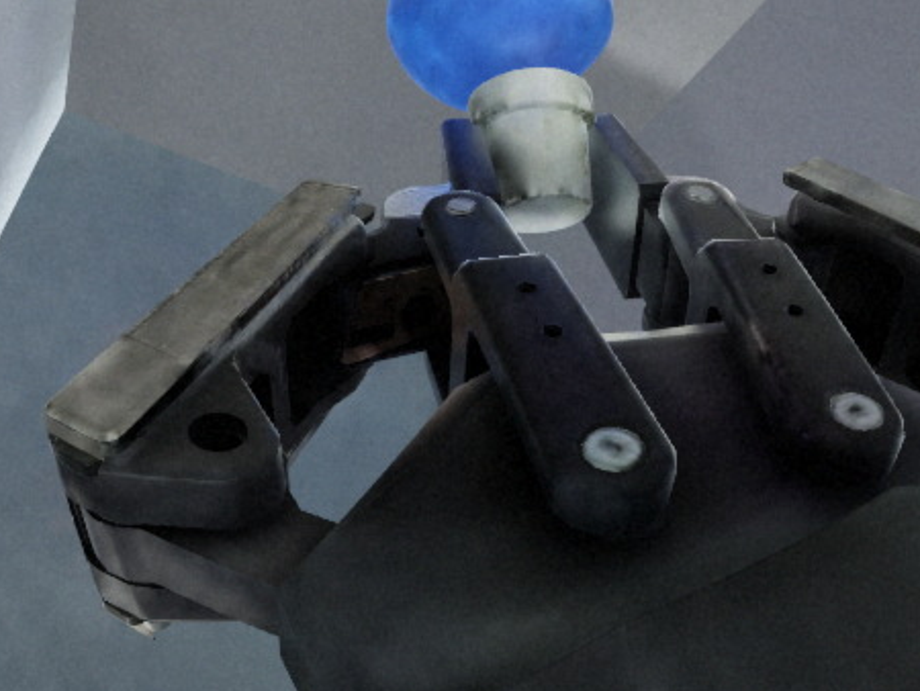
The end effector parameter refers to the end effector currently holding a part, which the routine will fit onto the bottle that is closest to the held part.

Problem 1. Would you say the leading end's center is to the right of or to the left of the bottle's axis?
Right

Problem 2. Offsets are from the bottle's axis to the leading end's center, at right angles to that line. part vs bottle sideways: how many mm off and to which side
5.6 mm, right

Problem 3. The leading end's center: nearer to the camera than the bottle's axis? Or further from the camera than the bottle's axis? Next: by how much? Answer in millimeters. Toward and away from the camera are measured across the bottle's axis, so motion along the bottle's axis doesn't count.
Nearer, 4.1 mm

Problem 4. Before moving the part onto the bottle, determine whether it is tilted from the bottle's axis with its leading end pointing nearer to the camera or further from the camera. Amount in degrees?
Nearer, 12 degrees

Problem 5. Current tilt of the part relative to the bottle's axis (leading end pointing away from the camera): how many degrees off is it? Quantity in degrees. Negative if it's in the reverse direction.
-12

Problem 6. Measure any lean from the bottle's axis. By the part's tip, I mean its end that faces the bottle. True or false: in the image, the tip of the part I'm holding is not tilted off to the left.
False

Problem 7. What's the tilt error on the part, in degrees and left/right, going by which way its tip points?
8° left

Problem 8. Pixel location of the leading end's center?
[529, 100]

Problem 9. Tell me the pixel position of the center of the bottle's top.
[503, 85]

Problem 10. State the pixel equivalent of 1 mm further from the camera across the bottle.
3.2

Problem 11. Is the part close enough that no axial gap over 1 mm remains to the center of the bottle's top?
No

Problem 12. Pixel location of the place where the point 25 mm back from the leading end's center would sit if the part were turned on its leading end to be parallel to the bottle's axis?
[523, 202]

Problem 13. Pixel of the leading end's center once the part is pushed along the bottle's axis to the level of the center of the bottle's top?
[530, 73]

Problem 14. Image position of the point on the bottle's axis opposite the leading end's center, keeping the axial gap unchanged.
[501, 112]
